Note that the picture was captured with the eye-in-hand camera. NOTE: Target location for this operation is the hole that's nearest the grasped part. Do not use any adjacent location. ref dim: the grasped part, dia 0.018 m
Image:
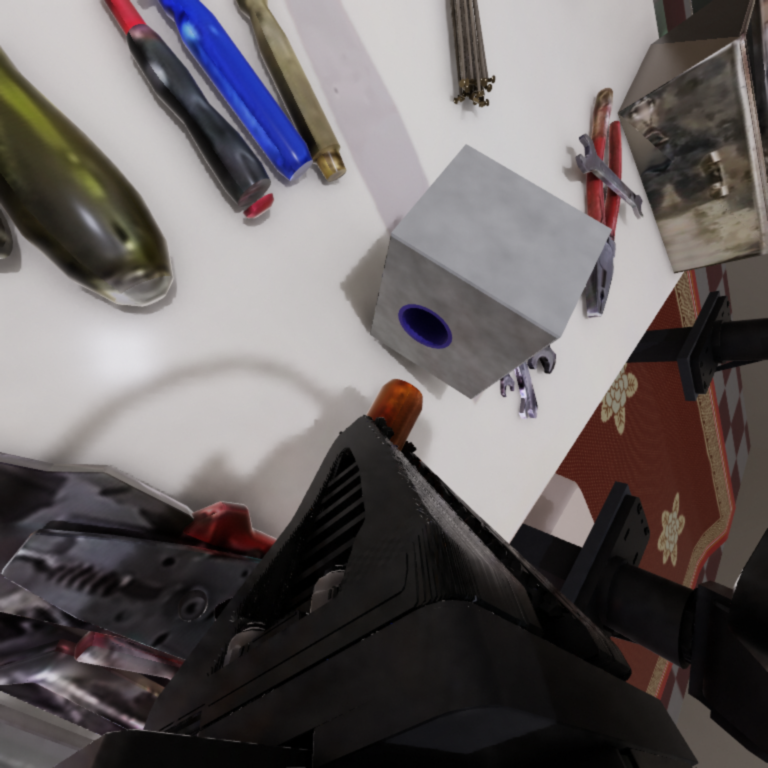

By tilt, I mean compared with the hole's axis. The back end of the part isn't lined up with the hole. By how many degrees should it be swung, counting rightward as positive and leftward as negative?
-5°
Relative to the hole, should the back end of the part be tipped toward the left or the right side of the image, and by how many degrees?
Toward the left side, 5 degrees
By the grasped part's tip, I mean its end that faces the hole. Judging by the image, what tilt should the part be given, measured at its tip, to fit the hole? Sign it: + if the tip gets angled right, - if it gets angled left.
5°
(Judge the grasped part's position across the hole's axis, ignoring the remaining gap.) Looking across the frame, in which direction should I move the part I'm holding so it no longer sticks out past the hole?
To the left.
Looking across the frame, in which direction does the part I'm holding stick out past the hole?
To the right.
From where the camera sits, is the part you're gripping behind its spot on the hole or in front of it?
In front
